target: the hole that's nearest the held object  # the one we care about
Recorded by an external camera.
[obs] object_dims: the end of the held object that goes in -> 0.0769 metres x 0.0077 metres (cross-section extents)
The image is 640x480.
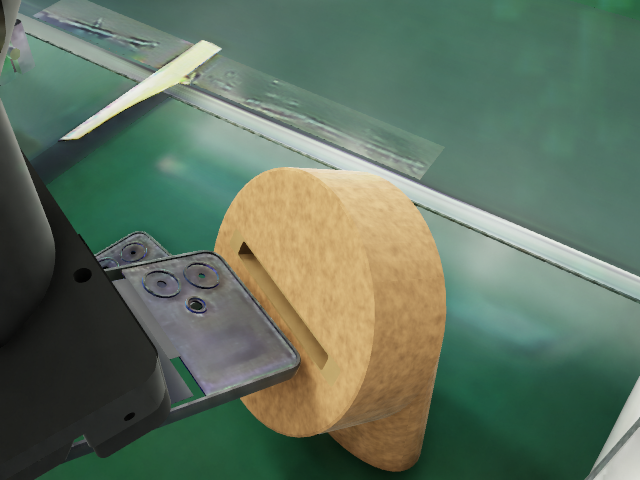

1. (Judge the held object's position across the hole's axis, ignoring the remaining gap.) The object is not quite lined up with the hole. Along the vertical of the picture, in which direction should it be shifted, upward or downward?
Upward

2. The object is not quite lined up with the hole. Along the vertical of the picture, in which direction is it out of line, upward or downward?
Downward

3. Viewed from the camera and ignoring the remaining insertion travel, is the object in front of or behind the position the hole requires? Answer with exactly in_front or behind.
behind

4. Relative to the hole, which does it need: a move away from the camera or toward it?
toward

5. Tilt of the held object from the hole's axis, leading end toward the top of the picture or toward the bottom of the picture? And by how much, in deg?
9 deg up

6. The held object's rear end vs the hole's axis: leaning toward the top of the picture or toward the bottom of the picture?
down

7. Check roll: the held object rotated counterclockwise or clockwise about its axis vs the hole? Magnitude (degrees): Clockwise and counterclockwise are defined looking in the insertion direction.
3 deg clockwise

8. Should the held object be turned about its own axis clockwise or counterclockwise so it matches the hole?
counterclockwise

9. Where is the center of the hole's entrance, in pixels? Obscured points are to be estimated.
[279, 301]

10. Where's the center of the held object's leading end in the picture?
[257, 307]

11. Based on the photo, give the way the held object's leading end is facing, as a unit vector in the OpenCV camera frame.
[0.74, -0.17, 0.65]

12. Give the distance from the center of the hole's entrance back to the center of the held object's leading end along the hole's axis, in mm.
6.0

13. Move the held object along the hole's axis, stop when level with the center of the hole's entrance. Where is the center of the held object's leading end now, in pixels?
[268, 306]

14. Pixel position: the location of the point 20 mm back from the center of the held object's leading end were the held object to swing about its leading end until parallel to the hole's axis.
[219, 310]

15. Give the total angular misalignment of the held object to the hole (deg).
9
